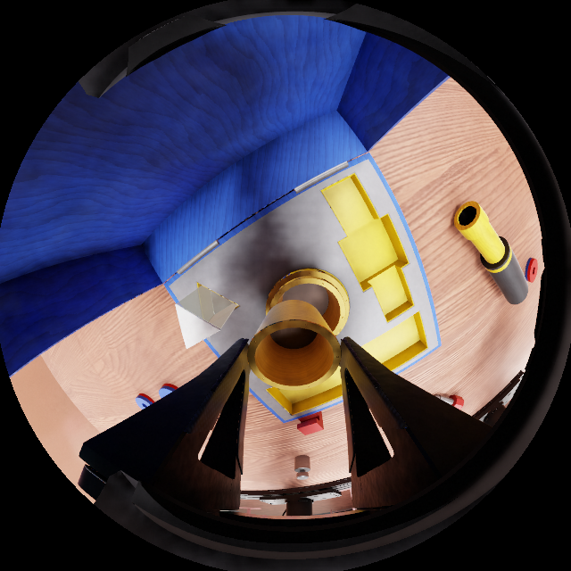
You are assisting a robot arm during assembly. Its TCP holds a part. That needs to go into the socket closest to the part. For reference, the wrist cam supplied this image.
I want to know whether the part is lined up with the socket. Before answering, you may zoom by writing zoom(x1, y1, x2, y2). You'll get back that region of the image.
zoom(180, 190, 360, 370)
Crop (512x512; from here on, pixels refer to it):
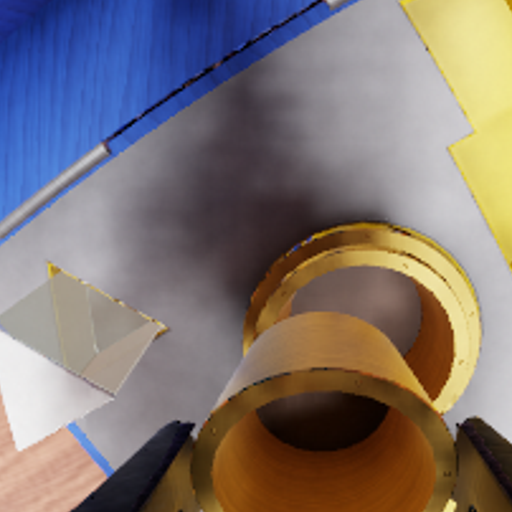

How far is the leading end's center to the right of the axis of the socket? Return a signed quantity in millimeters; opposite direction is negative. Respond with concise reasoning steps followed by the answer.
Leading end at (322, 386), socket at (362, 356)
Gap along the axis ≈ 15.1 mm
Pushed straight in, it lands at (322, 355)
Its miss has a component of 40.4 px to the left
Scale that way ≈ 4.37 px/mm
Offset = 40.4 / 4.37 = 9.2 mm
So: -9.2

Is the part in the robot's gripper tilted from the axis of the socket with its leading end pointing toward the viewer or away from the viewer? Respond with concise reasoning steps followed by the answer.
If it were straight, the part would be seen about 28° from end-on
It's seen about 32° from end-on
Its rear end leans 32 - 28 = 4° away from the viewer, so its leading end points toward the viewer
So: toward
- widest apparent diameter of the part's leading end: 167 px
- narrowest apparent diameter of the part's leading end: 141 px
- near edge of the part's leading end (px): (314, 310)
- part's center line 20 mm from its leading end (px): (323, 446)
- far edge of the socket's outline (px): (367, 435)
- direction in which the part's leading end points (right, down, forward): [0.02, -0.35, 0.94]
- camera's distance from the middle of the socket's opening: 13.1 cm
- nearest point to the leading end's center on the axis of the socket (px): (367, 387)
